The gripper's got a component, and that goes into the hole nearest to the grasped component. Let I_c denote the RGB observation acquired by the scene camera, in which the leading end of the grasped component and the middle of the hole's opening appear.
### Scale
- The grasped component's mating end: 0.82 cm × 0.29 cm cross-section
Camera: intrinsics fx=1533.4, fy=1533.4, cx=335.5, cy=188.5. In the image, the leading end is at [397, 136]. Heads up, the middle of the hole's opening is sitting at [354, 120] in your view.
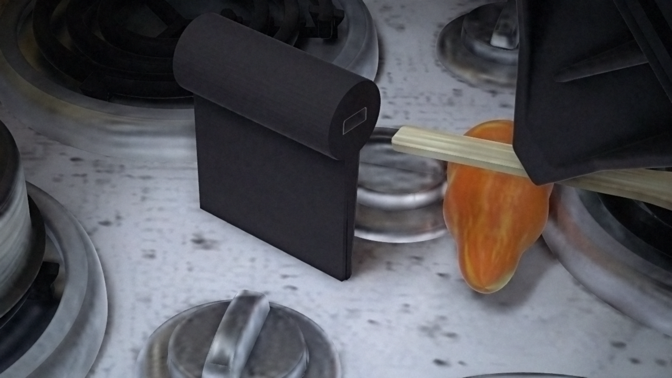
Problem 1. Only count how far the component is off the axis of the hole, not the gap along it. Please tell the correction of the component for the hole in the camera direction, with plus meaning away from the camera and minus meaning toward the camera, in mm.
-3 mm
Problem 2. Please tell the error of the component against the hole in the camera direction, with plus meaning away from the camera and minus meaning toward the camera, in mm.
+3 mm
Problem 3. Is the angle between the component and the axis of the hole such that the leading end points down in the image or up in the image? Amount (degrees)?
11.3° down
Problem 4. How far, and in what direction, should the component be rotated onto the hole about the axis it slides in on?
9.8 degrees clockwise
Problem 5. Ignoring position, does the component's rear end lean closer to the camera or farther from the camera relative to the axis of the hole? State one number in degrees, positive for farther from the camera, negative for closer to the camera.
-3.2
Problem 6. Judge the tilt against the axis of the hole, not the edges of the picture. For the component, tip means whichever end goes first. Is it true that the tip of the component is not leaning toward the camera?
Yes
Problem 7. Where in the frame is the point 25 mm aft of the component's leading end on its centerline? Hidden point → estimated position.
[480, 152]
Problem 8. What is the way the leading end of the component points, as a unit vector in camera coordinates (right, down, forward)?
[-0.82, -0.18, 0.54]
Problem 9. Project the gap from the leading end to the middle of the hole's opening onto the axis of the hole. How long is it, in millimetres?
12 mm
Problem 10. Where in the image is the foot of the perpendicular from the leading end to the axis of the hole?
[390, 136]
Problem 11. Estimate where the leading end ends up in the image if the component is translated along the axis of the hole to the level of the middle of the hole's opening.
[362, 120]
